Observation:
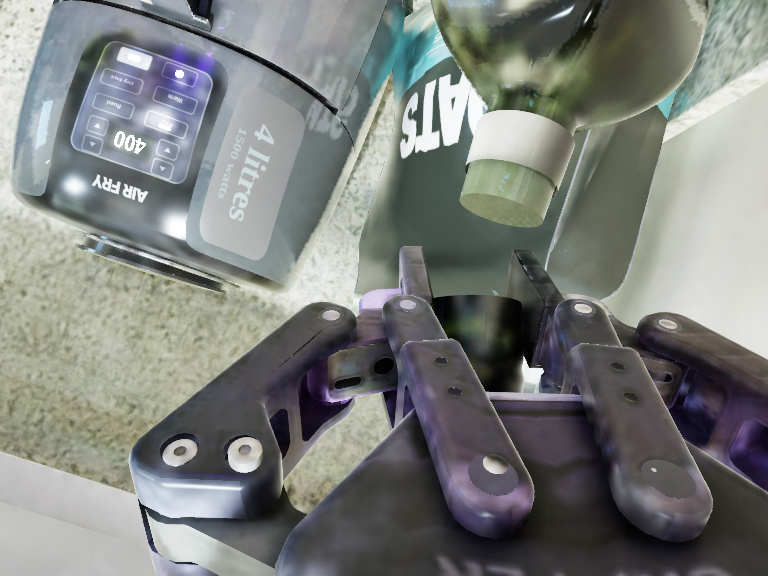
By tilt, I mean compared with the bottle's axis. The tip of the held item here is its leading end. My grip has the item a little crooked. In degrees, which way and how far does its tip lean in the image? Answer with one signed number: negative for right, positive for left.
18°
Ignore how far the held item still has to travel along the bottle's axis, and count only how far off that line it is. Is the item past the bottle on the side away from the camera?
No
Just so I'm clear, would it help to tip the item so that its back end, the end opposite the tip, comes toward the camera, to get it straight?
No
